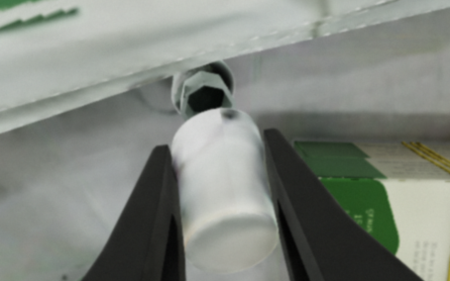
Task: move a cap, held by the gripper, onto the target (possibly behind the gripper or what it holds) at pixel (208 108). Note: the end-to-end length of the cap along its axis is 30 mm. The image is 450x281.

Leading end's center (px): (214, 141)
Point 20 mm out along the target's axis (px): (212, 125)
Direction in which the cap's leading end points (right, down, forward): [-0.07, -0.53, 0.84]
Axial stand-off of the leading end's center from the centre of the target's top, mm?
Hard to tell from nearly end-on: roughly 20 to 34 mm. A side view would help.
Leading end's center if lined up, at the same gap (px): (214, 133)
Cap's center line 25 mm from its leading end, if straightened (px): (223, 180)
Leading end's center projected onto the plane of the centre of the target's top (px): (209, 115)
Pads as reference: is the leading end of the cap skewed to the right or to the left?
Left
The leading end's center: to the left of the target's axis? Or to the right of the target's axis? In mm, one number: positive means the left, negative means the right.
-0.2
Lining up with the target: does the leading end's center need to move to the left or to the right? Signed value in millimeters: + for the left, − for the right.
0.2
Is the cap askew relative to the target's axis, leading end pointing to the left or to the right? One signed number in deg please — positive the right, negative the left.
-3.1
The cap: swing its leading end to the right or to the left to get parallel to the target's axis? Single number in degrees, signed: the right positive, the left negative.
3.1
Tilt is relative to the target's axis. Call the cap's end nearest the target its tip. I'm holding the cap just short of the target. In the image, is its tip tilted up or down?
Up
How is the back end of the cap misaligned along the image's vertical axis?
Tilted down
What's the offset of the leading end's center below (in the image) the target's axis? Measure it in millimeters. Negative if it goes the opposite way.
2.0
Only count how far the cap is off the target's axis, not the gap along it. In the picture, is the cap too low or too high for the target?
It's too low in the picture.
